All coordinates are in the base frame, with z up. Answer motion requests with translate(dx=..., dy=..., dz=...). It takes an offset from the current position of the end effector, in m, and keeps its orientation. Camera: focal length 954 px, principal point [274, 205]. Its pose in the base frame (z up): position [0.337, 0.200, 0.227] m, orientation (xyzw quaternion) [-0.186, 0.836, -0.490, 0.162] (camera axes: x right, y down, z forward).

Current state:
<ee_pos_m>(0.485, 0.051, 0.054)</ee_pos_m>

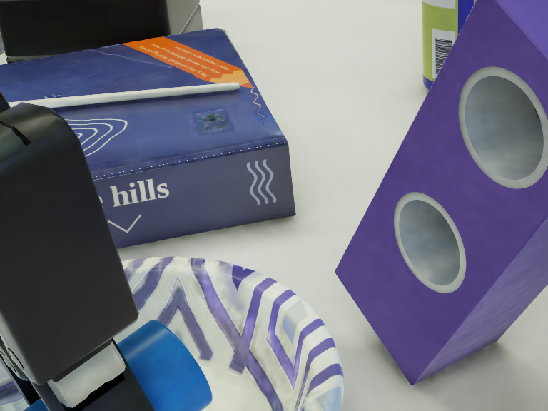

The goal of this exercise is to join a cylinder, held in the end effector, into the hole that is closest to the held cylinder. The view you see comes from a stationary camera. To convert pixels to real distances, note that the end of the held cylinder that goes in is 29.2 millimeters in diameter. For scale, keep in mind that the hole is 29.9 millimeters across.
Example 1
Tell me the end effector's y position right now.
0.051
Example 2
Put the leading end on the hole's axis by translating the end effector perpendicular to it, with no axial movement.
translate(dx=0.001, dy=-0.001, dz=0.002)
